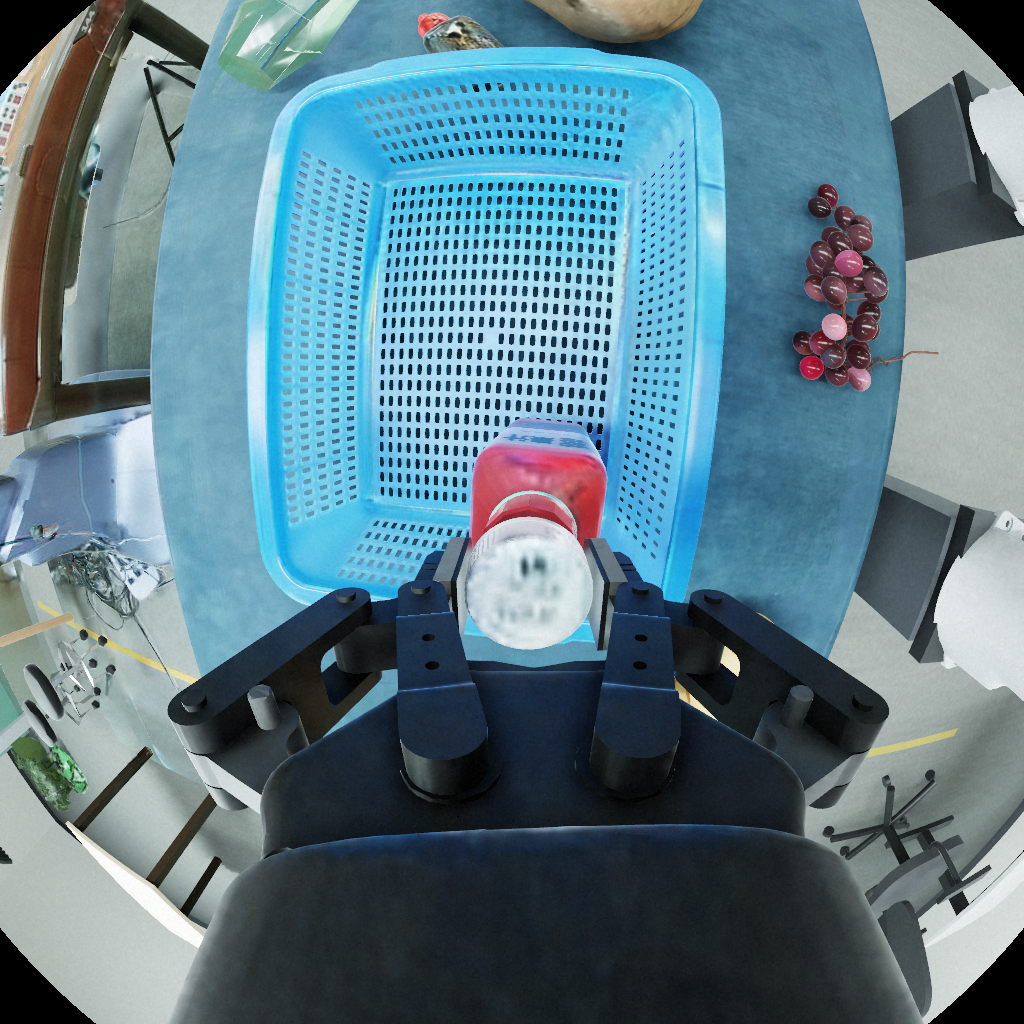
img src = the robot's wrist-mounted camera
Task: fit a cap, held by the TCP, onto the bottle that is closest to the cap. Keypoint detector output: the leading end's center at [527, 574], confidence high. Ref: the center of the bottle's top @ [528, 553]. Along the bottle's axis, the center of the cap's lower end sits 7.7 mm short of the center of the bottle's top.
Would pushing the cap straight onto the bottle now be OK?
Not yet. Swing the cap's tail end 5.8° left, pivoting on its leading end. Move the cap 4.1 mm towards the camera. Then slide it straight on.

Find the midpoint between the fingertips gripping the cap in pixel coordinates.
[527, 570]

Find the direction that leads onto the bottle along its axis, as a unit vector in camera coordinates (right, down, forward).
[0.11, -0.29, 0.95]

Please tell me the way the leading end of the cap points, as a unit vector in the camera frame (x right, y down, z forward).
[0.01, -0.29, 0.96]

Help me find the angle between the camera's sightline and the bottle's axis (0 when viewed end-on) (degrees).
22.6

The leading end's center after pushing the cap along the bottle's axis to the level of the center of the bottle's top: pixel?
[529, 564]

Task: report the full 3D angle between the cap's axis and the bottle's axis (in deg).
5.9
